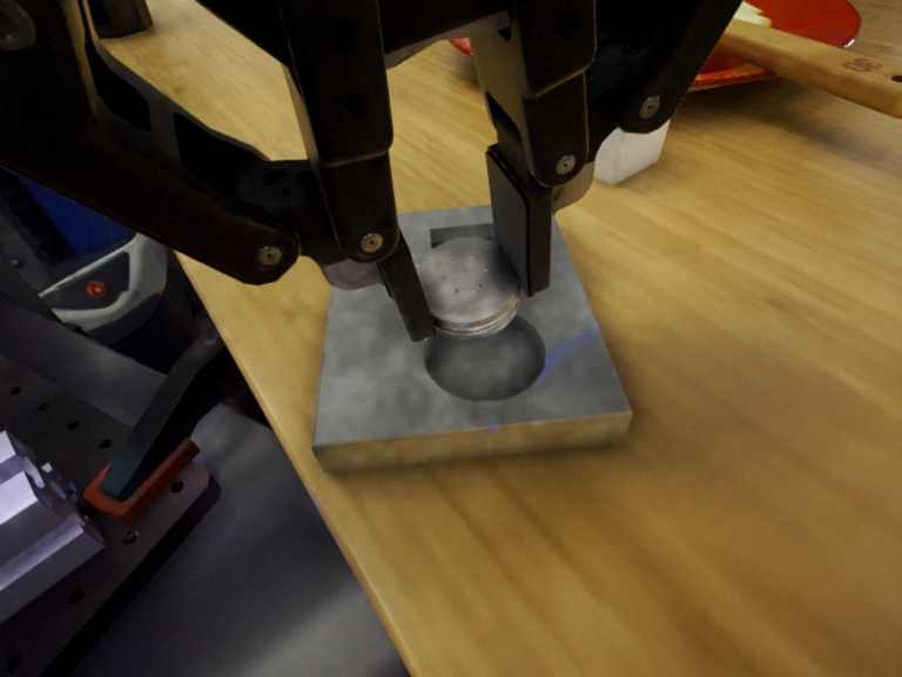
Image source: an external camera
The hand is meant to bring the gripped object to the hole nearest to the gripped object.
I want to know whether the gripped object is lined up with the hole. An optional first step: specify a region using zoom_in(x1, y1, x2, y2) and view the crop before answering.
zoom_in(260, 190, 530, 460)
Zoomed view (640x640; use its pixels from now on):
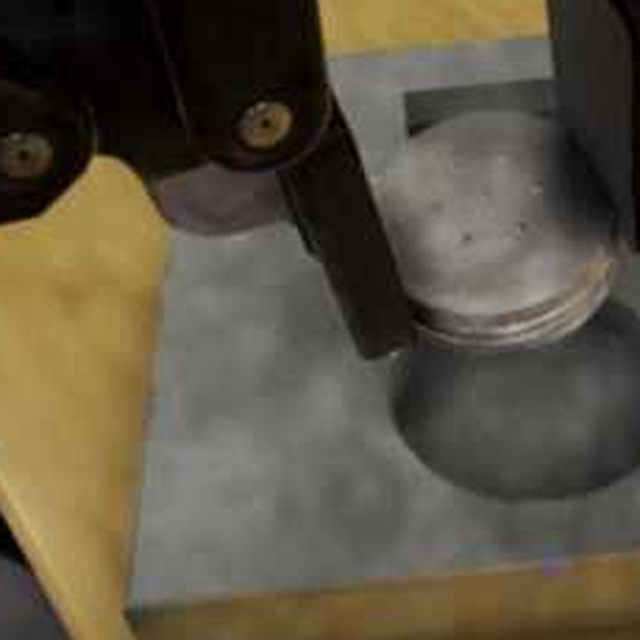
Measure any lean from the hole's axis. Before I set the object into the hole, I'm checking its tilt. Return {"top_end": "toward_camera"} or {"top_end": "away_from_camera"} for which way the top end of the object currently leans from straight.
{"top_end": "toward_camera"}
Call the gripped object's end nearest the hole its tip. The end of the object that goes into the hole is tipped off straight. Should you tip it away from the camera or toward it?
toward
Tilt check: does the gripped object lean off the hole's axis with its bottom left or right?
Right
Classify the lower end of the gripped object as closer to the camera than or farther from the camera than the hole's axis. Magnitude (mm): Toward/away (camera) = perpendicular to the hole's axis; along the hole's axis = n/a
Farther, 11 mm
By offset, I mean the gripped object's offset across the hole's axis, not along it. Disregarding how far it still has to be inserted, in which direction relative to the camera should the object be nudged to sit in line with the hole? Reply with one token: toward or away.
toward
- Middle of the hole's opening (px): (531, 381)
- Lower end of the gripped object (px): (494, 250)
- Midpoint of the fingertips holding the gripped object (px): (498, 249)
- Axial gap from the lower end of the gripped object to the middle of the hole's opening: 12 mm
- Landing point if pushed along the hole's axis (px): (498, 320)
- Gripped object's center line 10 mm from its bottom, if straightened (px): (491, 186)
